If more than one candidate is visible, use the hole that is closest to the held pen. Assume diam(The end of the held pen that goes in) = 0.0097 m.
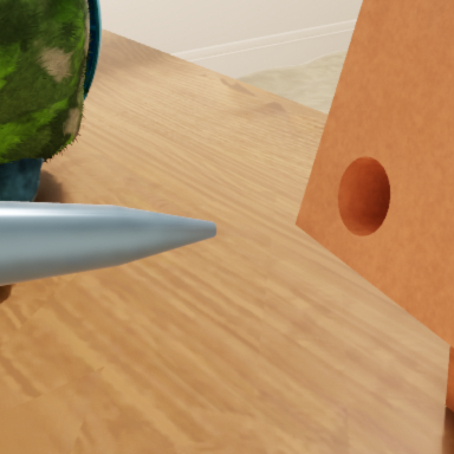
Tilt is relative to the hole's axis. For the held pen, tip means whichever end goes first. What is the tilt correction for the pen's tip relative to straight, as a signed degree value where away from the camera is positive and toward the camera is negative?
+2°
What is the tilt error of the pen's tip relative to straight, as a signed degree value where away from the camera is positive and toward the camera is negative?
-2°
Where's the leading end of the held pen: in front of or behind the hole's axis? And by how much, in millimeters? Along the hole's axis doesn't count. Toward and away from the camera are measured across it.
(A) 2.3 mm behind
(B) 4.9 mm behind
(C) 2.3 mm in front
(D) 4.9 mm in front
D
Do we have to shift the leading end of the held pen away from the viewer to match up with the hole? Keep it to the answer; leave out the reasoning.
Yes
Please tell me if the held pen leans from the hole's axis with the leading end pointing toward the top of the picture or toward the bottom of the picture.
Up
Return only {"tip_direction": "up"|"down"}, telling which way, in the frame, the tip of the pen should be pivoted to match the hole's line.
{"tip_direction": "down"}
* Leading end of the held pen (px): (212, 229)
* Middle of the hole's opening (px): (363, 196)
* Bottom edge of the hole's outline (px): (361, 236)
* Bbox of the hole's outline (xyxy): [337, 156, 390, 236]
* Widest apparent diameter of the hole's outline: 80 px
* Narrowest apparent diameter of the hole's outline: 52 px
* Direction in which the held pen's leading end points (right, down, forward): [0.78, -0.02, 0.63]
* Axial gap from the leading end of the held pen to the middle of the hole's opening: 29.0 mm
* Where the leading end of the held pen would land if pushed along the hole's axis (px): (382, 235)
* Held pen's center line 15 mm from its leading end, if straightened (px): (100, 225)
